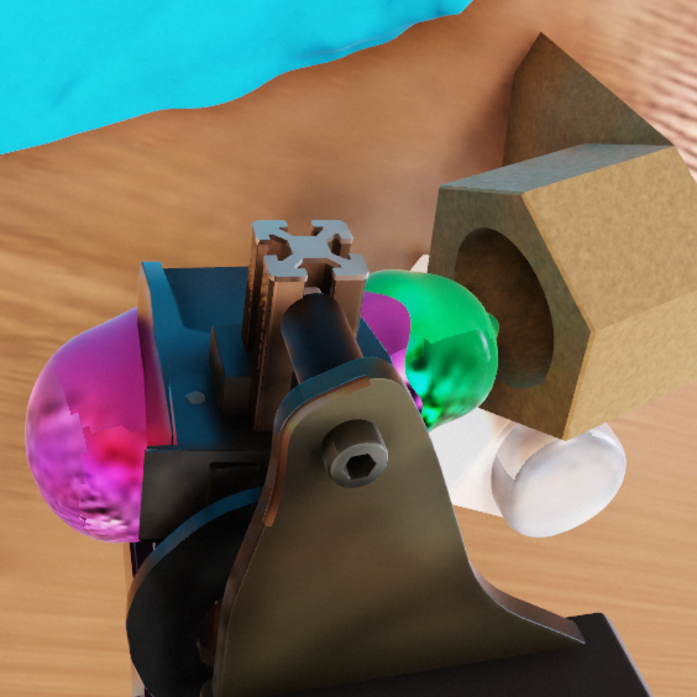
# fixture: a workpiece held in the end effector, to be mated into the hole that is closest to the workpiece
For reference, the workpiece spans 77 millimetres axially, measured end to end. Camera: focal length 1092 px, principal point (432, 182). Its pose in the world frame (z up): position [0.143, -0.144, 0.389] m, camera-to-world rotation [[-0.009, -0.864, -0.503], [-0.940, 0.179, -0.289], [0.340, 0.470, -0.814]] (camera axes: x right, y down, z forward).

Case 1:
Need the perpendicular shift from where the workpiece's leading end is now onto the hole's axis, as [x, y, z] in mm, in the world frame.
[1.5, 0.3, -1.7]
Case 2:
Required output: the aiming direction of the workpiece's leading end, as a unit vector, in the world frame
[-0.12, -0.97, -0.21]
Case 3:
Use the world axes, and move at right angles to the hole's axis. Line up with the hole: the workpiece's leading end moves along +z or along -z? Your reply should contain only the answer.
-z
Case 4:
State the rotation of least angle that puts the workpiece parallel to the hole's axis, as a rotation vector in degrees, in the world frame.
[2, -1, 3]
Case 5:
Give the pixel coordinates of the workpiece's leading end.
(494, 325)
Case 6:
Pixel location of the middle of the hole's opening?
(498, 309)
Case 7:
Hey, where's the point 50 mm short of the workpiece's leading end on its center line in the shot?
(217, 405)
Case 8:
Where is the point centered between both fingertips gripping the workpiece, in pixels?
(199, 390)
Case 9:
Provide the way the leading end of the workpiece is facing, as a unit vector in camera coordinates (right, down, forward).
[0.84, -0.17, 0.51]
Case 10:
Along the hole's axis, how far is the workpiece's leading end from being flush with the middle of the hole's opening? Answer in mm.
2 mm
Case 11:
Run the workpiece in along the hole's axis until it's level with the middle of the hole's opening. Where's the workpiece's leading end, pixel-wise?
(503, 321)
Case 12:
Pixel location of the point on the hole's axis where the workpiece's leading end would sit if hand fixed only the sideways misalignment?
(489, 312)
